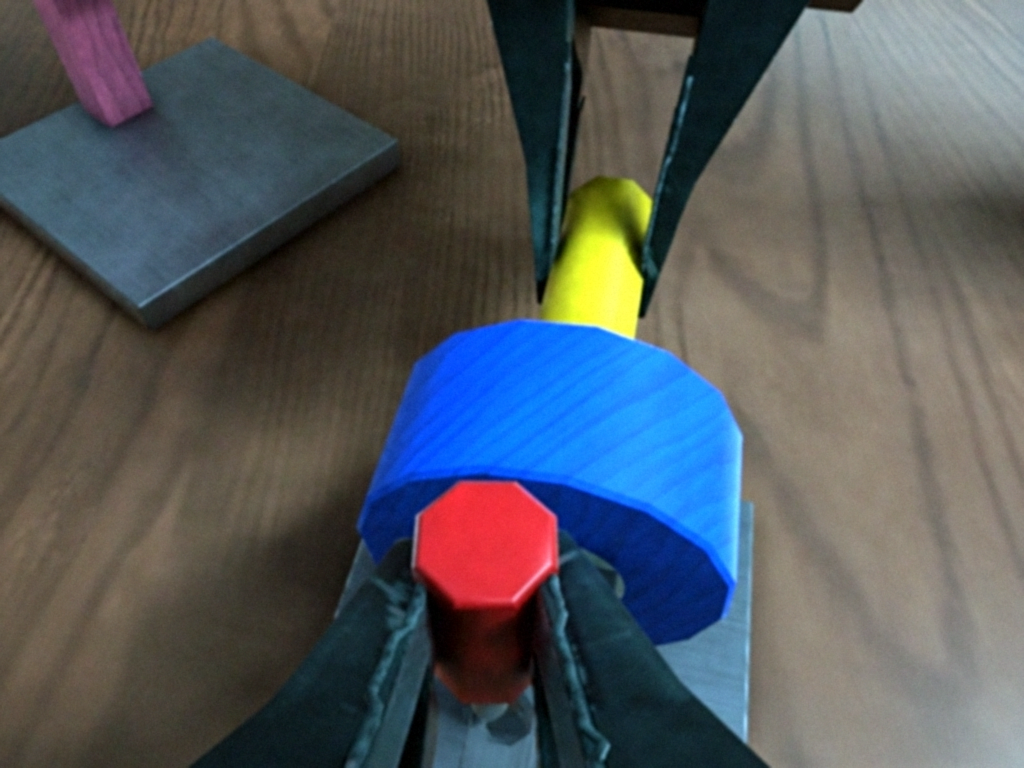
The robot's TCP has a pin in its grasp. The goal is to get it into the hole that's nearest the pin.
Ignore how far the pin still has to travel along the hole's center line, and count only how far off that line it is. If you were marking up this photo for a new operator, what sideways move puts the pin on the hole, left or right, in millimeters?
Right, 2.5 mm

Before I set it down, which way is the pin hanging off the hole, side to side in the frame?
Left

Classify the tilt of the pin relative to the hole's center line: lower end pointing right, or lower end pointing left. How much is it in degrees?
Left, 1°

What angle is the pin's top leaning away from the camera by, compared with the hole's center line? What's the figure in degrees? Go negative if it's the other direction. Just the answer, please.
2

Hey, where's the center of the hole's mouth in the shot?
(505, 714)

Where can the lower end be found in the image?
(489, 713)

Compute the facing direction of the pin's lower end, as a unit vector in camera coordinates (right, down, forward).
[-0.01, 0.64, 0.77]

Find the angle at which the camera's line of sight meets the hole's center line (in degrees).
15°

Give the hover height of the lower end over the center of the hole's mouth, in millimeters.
2.1 mm

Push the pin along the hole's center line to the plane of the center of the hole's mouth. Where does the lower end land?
(490, 717)
